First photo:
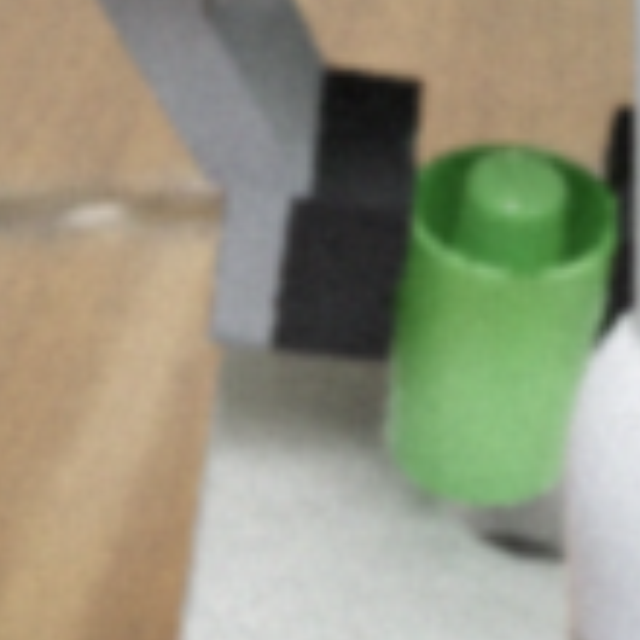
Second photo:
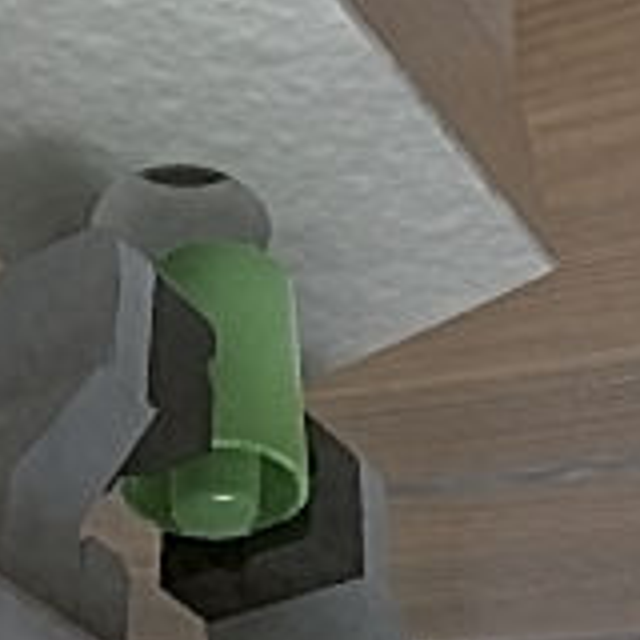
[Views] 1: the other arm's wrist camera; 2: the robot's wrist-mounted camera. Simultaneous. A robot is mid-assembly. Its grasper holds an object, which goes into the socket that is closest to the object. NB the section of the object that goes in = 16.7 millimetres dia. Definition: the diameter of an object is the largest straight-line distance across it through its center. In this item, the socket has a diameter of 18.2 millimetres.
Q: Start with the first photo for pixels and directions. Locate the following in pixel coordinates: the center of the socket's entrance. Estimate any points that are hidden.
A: [541, 479]
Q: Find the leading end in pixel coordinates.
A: [480, 440]
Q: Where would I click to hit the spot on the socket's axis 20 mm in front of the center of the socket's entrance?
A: [584, 300]
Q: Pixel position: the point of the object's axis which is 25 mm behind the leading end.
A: [514, 199]
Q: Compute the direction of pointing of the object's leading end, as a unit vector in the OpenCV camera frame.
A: [-0.13, 0.85, 0.50]
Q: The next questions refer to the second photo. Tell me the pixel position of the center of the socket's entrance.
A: [180, 231]
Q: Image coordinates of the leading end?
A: [216, 289]
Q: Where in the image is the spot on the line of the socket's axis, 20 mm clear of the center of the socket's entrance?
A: [175, 383]
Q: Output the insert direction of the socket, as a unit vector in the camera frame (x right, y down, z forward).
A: [0.01, -0.62, 0.79]
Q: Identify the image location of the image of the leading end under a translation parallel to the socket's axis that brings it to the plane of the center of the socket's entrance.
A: [216, 262]
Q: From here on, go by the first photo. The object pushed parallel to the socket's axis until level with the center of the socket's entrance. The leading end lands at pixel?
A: [472, 473]
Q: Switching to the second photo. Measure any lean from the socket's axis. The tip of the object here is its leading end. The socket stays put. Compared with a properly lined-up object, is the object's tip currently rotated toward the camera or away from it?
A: The tip is rotated 3.6° toward the camera.
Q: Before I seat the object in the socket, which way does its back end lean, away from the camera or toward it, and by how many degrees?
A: Away from the camera, by 3.6 degrees.
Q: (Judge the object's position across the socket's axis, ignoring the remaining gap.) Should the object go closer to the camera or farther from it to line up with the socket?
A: Closer
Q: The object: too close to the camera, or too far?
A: Too far
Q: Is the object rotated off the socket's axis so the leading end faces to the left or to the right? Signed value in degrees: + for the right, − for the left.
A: -0.3
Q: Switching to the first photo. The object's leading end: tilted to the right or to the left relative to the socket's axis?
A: right
